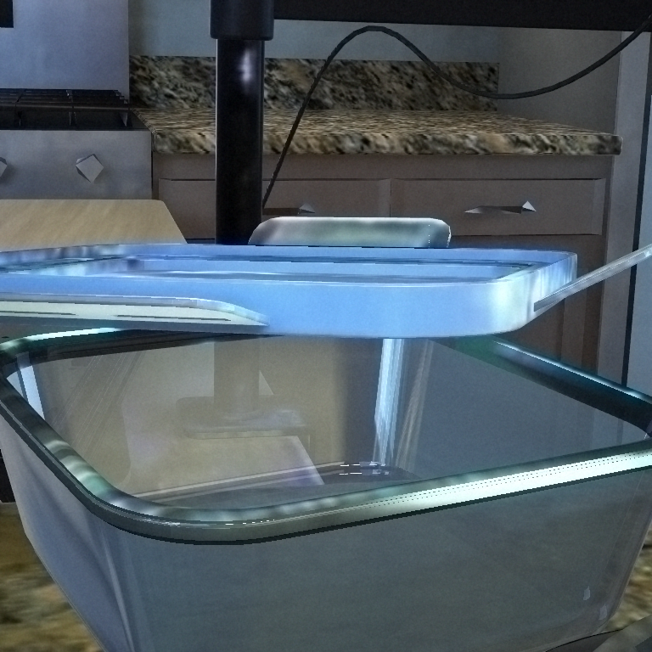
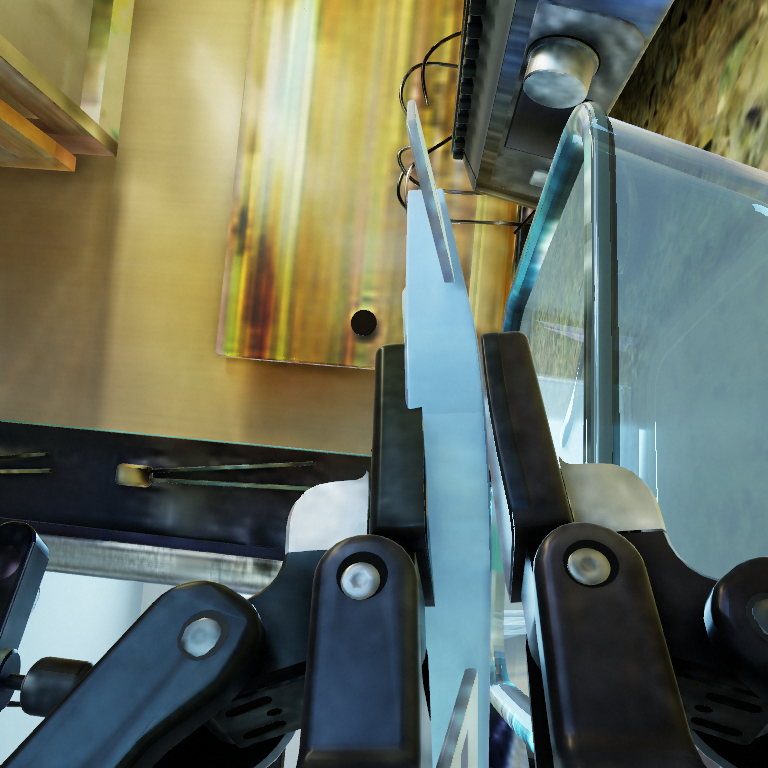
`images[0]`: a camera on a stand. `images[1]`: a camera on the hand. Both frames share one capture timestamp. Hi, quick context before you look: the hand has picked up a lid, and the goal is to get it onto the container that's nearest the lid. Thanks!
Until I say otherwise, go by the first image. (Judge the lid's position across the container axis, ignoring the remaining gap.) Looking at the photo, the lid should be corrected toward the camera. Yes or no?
Yes
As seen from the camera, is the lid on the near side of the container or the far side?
far
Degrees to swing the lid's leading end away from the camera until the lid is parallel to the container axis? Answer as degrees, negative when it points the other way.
7
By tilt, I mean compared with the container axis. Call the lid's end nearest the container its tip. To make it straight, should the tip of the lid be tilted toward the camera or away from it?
The tip should be tilted 7° away from the camera.
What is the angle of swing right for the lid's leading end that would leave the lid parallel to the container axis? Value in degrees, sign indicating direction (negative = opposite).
-1
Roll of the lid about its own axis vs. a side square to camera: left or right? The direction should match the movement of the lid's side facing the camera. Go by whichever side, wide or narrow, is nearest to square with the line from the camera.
left
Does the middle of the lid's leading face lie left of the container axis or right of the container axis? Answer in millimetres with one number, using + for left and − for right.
17.5
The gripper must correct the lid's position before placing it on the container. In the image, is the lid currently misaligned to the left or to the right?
To the left
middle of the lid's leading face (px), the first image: x=249, y=298
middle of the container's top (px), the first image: x=310, y=380
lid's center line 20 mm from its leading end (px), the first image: x=249, y=228
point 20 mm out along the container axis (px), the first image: x=312, y=310
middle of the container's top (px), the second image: x=520, y=446
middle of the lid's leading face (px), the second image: x=458, y=508
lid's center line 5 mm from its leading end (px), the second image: x=441, y=509
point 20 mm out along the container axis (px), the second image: x=458, y=440
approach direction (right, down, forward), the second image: [0.99, 0.09, -0.06]
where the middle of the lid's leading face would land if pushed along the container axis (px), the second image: x=522, y=515
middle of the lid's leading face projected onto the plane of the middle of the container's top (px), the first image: x=249, y=363
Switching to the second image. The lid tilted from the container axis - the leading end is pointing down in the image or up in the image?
up
